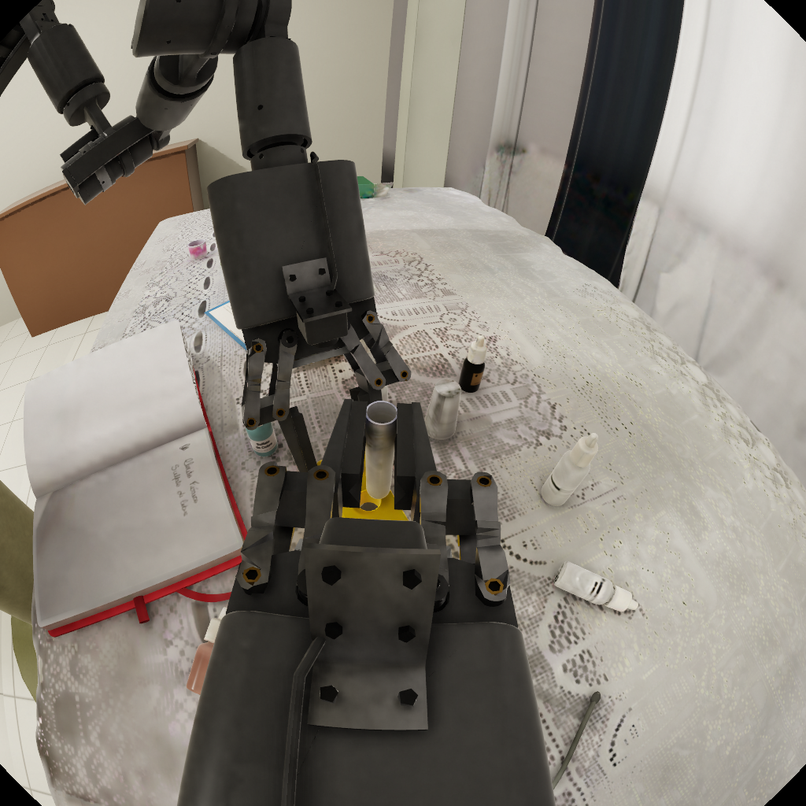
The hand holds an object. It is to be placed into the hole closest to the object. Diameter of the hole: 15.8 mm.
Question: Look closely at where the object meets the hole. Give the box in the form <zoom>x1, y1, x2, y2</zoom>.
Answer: <zoom>320, 420, 440, 540</zoom>
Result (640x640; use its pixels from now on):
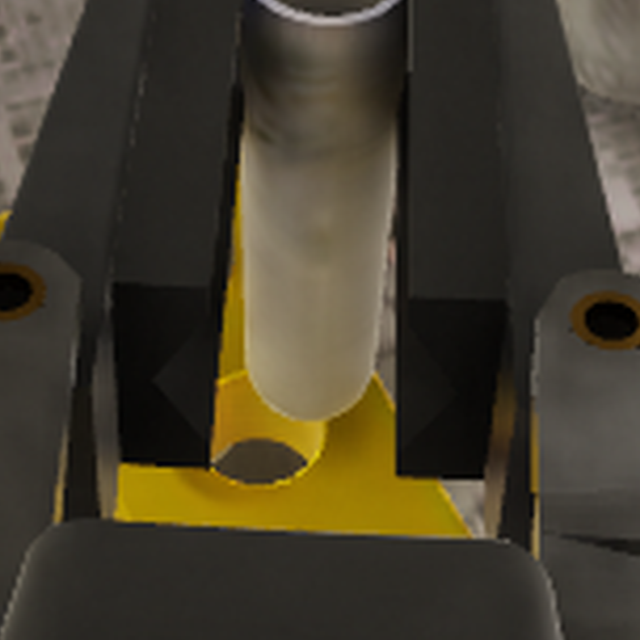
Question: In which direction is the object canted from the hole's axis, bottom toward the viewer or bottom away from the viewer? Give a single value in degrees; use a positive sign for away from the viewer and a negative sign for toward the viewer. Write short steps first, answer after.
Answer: Bottom at (309, 382)
50 mm back along its center line: (320, 130)
If it were straight, that would be at (318, 139)
The difference has a component of 9.4 px away from the viewer
At about 7.66 px/mm, that's 9.4 / 7.66 = 1.2 mm
Its top leans asin(1.2 / 50) = 1° that way, so its bottom points toward the viewer
=> -1
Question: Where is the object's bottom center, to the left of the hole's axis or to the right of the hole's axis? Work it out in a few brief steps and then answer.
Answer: Bottom at (309, 382), hole at (258, 427)
Gap along the axis ≈ 6.3 mm
Pushed straight in, it lands at (308, 406)
Its miss has a component of 49.4 px to the right
Scale that way ≈ 7.96 px/mm
Offset = 49.4 / 7.96 = 6.2 mm
=> right
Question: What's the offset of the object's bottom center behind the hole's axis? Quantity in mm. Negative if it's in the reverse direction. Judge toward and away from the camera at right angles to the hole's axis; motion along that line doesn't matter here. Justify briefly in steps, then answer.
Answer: Bottom at (309, 382), hole at (258, 427)
Gap along the axis ≈ 6.3 mm
Pushed straight in, it lands at (308, 406)
Its miss has a component of 21.7 px away from the viewer
Scale that way ≈ 6.88 px/mm
Offset = 21.7 / 6.88 = 3.2 mm
=> 3.2
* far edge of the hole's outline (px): (259, 372)
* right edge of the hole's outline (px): (322, 428)
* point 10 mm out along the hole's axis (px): (258, 388)
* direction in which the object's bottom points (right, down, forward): [-0.08, 0.71, 0.70]
